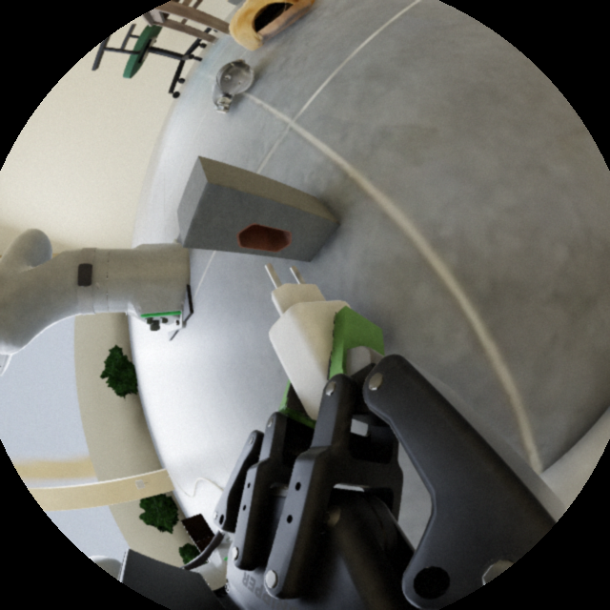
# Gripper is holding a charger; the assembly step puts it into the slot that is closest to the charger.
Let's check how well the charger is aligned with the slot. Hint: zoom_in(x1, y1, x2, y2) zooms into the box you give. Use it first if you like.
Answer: zoom_in(180, 200, 360, 380)
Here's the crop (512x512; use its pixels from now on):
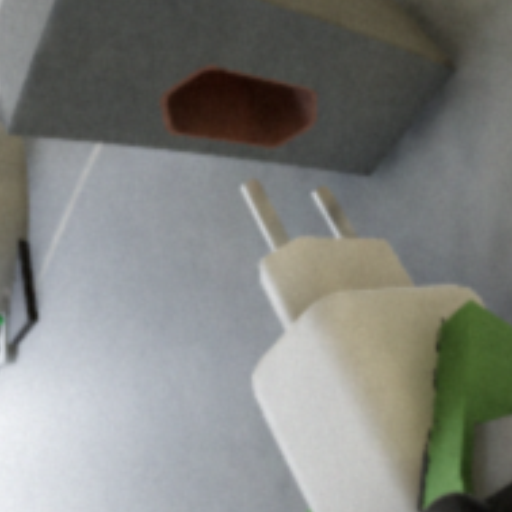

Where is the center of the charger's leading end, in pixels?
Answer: (287, 189)

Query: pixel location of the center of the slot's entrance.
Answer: (244, 110)

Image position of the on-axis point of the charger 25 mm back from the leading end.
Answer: (344, 291)

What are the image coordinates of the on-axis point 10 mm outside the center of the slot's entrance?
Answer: (264, 145)

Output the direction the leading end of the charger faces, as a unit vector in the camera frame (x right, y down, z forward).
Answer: [-0.46, -0.81, 0.37]

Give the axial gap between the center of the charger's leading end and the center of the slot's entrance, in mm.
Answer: 11.5

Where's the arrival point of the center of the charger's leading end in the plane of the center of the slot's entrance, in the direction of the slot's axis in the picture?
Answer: (264, 150)

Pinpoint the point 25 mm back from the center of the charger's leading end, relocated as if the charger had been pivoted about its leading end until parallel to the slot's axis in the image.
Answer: (344, 289)

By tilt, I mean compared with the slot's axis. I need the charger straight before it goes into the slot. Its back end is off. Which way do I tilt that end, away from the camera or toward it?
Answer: Toward the camera.

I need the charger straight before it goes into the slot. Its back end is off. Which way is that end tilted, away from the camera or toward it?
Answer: Away from the camera.

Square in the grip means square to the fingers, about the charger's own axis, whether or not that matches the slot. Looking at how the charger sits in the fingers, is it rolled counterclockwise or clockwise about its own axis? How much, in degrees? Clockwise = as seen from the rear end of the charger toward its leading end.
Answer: 0.3° clockwise

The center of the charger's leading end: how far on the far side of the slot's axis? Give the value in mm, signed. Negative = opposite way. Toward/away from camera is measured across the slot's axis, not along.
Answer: 13.6

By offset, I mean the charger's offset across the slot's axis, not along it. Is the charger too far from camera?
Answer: Yes
